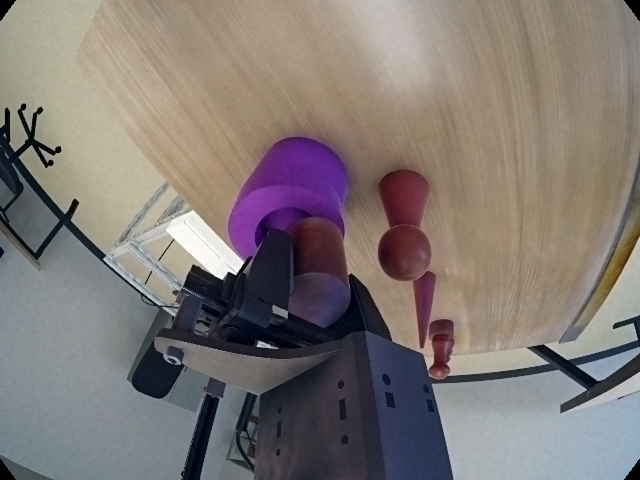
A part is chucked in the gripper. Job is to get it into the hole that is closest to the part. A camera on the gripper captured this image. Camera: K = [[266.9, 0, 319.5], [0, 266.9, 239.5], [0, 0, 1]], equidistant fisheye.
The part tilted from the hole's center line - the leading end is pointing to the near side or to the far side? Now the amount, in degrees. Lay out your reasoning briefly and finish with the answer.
Leading end at (308, 248)
30 mm back along its center line: (307, 290)
If it were straight, that would be at (308, 293)
The difference has a component of 3.2 px to the near side
At about 1.34 px/mm, that's 3.2 / 1.34 = 2.4 mm
Its rear end leans asin(2.4 / 30) = 5° that way, so its leading end points to the far side
So: far side, 5 degrees
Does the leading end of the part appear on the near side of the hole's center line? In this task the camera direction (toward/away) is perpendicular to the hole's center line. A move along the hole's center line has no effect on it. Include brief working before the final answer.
Leading end at (308, 248), hole at (285, 236)
Gap along the axis ≈ 13.1 mm
Pushed straight in, it lands at (308, 232)
Its miss has a component of 4.8 px to the near side
Scale that way ≈ 1.33 px/mm
Offset = 4.8 / 1.33 = 3.6 mm
So: yes
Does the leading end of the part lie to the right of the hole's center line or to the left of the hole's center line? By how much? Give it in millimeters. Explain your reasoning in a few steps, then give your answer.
Leading end at (308, 248), hole at (285, 236)
Gap along the axis ≈ 13.1 mm
Pushed straight in, it lands at (308, 232)
Its miss has a component of 22.6 px right
Scale that way ≈ 1.74 px/mm
Offset = 22.6 / 1.74 = 13.0 mm
So: right, 13.0 mm
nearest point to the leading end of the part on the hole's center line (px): (284, 252)
